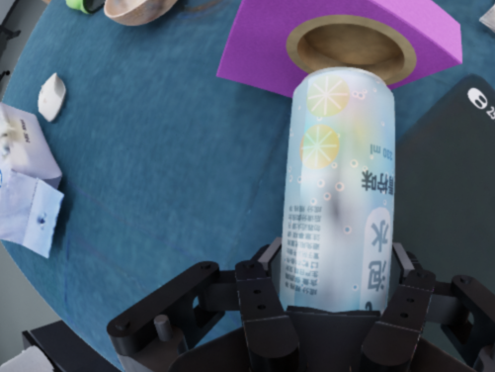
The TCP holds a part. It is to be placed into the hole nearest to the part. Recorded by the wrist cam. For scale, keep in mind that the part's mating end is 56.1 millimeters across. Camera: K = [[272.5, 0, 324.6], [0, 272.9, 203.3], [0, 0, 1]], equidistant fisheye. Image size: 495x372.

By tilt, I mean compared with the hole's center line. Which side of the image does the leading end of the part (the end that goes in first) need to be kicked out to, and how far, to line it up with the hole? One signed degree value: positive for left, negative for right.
-5.9°

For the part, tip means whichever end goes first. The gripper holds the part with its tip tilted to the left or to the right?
The tip is tilted to the left.

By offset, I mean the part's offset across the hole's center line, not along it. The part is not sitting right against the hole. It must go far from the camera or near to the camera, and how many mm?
Near to the camera, by 4.6 mm.

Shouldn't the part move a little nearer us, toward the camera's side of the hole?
Yes

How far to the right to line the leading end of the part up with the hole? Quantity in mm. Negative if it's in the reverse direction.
0.7
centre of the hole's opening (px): [350, 57]
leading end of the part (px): [343, 88]
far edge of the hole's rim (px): [346, 81]
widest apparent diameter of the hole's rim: 108 px
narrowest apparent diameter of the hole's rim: 58 px
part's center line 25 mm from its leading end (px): [341, 130]
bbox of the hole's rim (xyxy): [297, 23, 404, 82]
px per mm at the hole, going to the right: 1.8
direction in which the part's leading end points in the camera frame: [0.06, -1.00, 0.06]
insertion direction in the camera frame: [0.16, -0.99, 0.03]
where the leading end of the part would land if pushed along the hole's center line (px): [348, 61]
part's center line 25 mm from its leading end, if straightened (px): [337, 130]
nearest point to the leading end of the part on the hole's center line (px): [345, 85]
